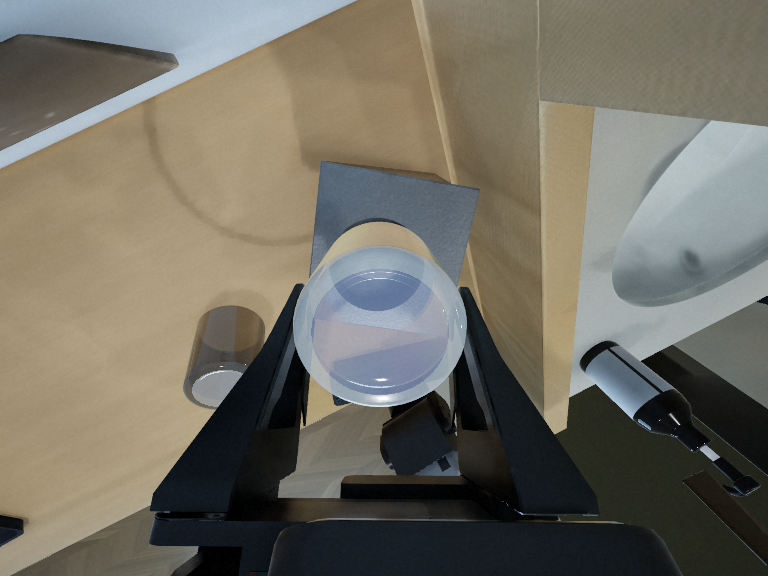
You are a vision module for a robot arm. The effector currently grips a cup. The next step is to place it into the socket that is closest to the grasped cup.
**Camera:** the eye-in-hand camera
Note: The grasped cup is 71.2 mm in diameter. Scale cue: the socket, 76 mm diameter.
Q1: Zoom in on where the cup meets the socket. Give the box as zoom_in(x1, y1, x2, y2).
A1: zoom_in(310, 170, 490, 350)
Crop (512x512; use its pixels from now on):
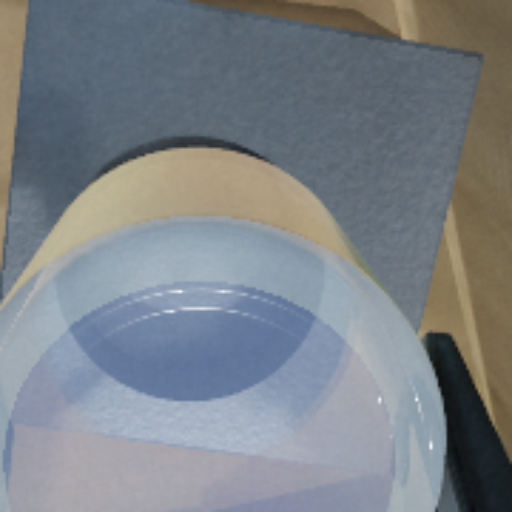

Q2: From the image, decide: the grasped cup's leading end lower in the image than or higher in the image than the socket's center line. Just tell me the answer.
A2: Higher

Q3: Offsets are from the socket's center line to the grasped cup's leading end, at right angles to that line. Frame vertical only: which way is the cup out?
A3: Toward the top
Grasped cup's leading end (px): [197, 313]

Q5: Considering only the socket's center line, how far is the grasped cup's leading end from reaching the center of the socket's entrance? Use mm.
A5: Unclear from nearly end-on: about 40 to 65 mm. A side view would help.
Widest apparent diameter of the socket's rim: 271 px
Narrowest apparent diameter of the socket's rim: 264 px
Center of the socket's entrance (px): [190, 274]
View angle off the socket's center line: 12°
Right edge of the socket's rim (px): [325, 273]
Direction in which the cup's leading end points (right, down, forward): [-0.02, -0.28, 0.96]
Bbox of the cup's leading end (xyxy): [33, 147, 359, 463]
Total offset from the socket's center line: 3.4 mm
